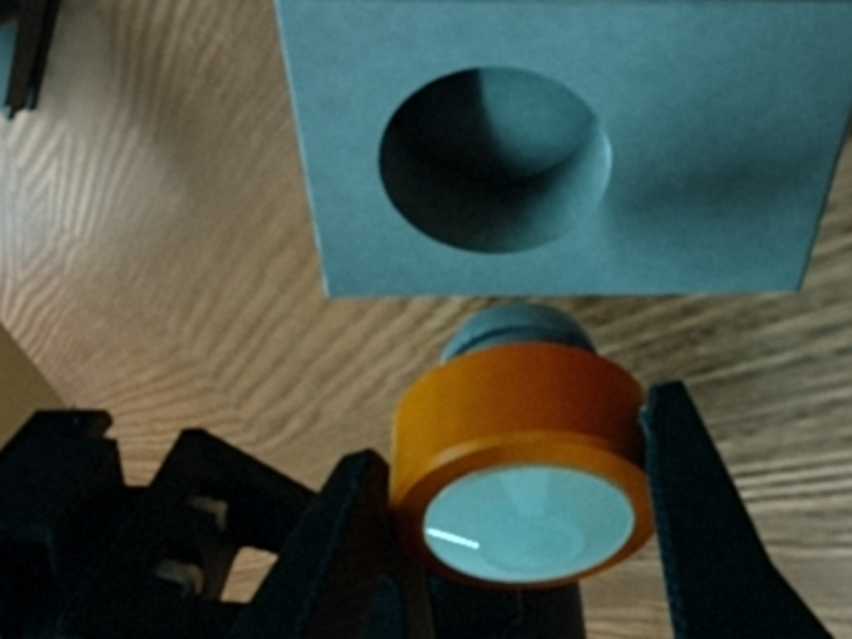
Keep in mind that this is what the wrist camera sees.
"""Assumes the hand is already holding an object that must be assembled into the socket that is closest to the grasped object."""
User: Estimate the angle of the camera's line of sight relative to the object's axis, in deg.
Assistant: 47.7°

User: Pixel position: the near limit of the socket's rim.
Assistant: x=490, y=66

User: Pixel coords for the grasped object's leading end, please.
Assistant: x=519, y=348

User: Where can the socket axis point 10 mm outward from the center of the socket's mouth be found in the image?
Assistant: x=496, y=212

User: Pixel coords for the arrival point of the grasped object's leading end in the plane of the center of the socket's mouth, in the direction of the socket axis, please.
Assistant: x=514, y=221

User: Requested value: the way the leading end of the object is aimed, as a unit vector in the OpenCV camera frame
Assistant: [-0.09, -0.72, 0.69]

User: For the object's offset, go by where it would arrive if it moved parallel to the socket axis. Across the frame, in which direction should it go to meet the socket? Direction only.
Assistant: left

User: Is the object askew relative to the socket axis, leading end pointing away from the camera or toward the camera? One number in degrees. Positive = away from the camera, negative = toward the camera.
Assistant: -0.5

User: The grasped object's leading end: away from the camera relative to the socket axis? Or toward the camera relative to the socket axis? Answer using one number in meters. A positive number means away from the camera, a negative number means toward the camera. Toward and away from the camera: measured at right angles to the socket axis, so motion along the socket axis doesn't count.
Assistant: 0.0102

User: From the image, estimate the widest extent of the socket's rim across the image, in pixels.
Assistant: 232 px

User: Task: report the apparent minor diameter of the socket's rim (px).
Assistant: 188 px

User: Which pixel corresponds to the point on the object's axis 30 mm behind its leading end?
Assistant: x=531, y=545

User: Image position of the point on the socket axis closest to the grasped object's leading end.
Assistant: x=499, y=294

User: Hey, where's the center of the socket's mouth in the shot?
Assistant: x=495, y=168
